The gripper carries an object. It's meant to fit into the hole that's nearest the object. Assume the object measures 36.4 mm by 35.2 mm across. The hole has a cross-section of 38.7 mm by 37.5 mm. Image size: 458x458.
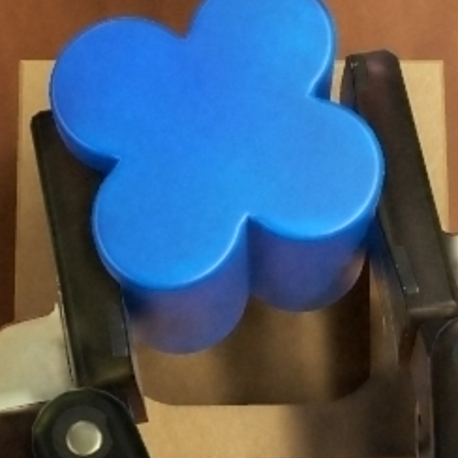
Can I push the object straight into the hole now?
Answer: Not yet. Roll the object 19 degrees clockwise, as seen from its top. Shift the object 4 mm to the right and 8 mm toward the bottom of the picture. Then slide it straight in.

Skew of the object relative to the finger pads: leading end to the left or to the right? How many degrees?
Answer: 0 degrees

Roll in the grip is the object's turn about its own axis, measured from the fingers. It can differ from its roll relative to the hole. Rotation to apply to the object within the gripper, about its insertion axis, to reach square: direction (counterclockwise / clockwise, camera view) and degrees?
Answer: clockwise, 8°
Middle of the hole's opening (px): (248, 275)
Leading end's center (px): (222, 216)
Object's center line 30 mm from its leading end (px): (218, 152)
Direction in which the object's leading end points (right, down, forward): [-0.05, 0.24, 0.97]

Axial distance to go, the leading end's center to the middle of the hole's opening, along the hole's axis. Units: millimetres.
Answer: Unclear from nearly end-on: roughly 0 to 26 mm. A side view would help.
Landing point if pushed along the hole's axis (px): (222, 223)
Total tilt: 1 degree
